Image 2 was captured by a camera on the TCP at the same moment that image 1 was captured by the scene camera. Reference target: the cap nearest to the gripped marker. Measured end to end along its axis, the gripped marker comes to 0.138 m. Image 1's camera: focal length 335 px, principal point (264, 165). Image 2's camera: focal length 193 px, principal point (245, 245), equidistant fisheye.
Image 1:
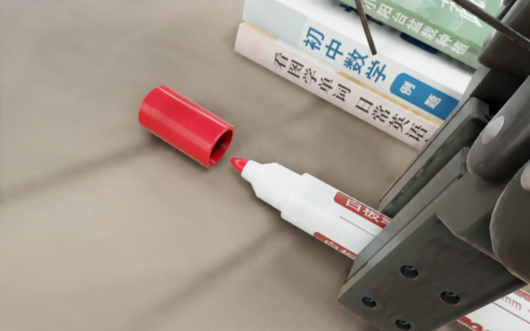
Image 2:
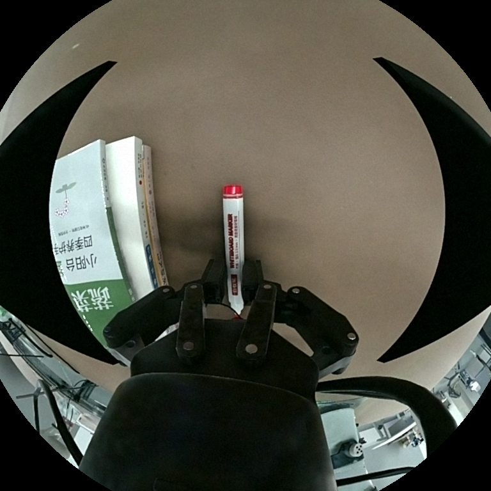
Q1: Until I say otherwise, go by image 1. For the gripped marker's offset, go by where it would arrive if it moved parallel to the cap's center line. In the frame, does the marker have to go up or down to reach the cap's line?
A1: It has to go up in the frame.
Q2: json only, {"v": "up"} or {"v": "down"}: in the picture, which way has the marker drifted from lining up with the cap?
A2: {"v": "down"}
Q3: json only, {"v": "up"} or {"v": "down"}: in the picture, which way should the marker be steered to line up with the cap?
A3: {"v": "up"}
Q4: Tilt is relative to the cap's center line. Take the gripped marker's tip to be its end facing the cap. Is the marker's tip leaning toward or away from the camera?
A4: It's leaning away from the camera.
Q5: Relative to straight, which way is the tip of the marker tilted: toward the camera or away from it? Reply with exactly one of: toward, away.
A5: away
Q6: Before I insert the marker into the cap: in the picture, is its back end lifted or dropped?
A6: Lifted
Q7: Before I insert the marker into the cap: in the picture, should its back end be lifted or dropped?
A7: Dropped
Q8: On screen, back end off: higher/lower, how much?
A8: Higher, 2°
